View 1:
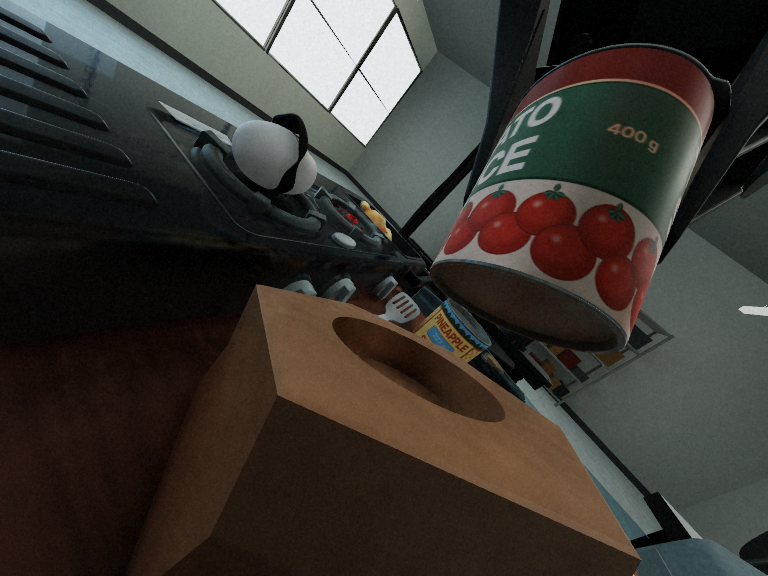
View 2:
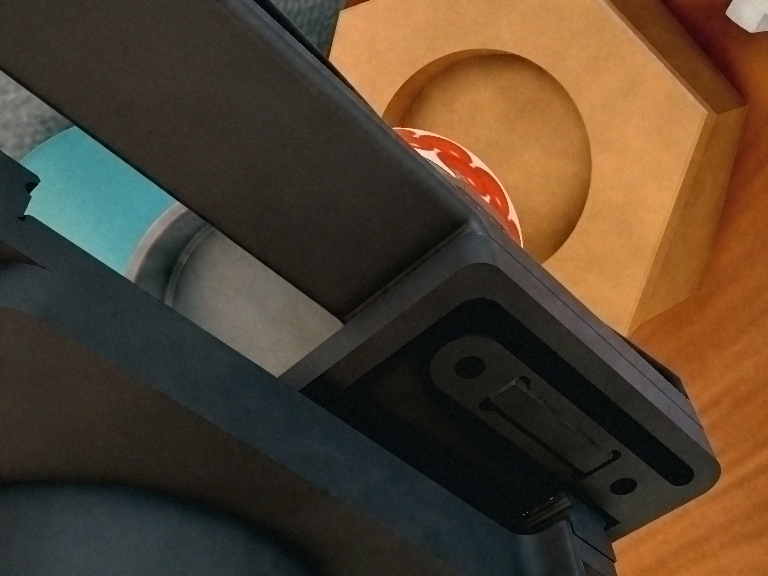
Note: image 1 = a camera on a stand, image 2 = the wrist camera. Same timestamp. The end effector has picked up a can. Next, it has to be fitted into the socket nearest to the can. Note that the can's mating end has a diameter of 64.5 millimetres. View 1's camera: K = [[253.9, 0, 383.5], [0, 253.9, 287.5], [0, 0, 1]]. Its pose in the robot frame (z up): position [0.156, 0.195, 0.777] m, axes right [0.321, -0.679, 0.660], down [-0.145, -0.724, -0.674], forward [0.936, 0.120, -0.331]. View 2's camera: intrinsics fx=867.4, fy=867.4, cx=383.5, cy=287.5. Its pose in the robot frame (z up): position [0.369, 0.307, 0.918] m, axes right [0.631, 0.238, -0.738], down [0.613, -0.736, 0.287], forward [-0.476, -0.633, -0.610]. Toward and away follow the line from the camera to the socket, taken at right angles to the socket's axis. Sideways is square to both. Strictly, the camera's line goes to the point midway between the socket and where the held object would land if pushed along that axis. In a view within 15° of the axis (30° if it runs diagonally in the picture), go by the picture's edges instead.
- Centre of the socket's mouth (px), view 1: [415, 358]
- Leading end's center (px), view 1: [508, 309]
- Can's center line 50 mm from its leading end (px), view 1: [560, 199]
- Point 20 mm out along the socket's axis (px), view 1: [438, 310]
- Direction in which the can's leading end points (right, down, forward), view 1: [-0.49, 0.86, -0.15]
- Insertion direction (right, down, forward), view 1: [-0.44, 0.90, 0.04]
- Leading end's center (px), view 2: [401, 250]
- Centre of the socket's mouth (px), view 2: [474, 168]
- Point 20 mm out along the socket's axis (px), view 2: [449, 170]
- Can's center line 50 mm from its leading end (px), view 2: [338, 305]
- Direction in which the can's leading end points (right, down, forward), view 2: [0.29, -0.27, 0.92]
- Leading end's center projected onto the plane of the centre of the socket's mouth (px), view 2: [446, 238]
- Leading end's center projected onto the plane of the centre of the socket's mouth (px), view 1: [469, 385]

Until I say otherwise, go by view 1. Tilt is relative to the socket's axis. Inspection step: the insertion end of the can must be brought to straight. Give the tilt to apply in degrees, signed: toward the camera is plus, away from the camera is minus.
-11°

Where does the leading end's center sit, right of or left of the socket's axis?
Right

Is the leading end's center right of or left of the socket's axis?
Right

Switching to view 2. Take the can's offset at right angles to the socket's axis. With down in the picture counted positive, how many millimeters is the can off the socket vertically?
18.7 mm

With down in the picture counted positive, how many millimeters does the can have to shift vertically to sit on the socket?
-18.7 mm
